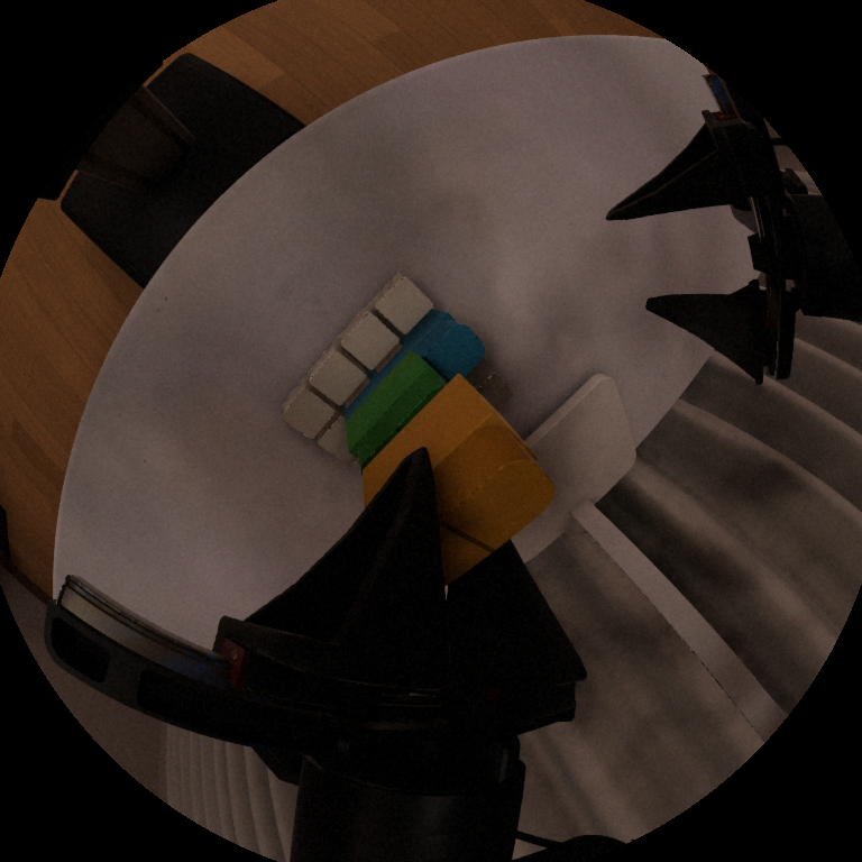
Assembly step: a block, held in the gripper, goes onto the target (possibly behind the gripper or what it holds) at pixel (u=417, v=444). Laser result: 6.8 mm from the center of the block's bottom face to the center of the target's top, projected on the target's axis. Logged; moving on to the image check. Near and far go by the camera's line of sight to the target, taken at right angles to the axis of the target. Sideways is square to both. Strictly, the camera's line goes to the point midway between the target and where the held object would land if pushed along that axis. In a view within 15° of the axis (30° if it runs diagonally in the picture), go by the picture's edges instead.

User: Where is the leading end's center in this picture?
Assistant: x=430, y=442
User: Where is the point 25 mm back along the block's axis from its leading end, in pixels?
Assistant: x=444, y=475
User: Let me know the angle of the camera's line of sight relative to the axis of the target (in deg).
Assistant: 32
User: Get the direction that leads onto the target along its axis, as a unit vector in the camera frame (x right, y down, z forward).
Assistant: [-0.29, -0.43, 0.85]
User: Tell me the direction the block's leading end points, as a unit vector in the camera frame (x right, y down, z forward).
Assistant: [-0.20, -0.48, 0.85]
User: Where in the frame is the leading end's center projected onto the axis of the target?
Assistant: x=420, y=451
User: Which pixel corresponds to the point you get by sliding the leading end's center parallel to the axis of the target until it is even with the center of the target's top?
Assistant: x=426, y=435
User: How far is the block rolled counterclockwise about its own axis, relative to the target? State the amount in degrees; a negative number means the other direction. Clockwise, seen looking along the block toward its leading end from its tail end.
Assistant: 1
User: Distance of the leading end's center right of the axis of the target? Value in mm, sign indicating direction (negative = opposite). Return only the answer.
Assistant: 5.8
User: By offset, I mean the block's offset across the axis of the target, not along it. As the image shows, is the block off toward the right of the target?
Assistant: Yes
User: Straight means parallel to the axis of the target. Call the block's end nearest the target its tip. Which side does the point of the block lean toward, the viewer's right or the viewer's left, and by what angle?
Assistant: The viewer's right, 6°
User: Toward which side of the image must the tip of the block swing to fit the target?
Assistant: Left
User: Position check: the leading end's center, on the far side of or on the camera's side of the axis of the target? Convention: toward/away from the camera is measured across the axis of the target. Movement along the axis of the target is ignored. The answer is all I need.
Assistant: Camera's side
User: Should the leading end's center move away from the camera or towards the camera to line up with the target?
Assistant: Away
